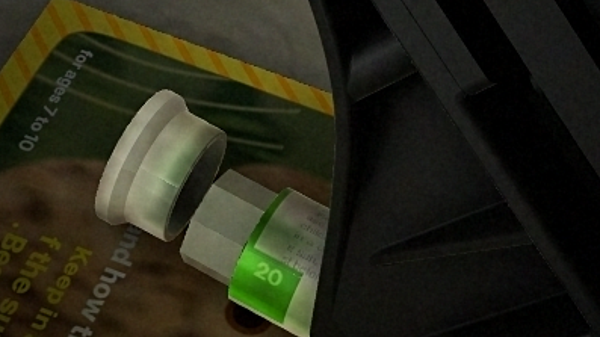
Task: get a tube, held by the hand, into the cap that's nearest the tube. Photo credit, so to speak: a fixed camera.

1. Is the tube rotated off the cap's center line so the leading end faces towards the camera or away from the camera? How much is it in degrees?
away, 1°
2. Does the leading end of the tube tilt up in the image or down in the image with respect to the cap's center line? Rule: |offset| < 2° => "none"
none
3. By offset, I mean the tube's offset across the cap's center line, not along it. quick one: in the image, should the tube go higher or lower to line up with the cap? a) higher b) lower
a
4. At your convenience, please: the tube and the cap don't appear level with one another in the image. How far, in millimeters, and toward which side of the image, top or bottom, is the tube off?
Toward the bottom, 4.6 mm
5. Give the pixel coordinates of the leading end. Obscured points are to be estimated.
(206, 215)
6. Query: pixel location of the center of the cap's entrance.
(196, 186)
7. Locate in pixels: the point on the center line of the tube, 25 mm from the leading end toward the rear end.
(301, 266)
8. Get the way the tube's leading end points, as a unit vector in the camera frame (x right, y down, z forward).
[-0.88, -0.45, 0.18]
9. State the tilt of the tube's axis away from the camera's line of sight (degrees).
78°
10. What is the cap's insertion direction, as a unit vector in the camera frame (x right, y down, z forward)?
[-0.88, -0.46, 0.16]
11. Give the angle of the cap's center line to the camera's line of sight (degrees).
78°
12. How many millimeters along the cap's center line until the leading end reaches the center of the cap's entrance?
6.0 mm
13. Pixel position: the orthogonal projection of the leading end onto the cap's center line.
(218, 198)
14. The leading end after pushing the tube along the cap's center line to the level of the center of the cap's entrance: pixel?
(184, 203)
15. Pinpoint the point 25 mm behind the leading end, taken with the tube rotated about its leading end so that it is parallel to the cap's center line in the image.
(301, 266)
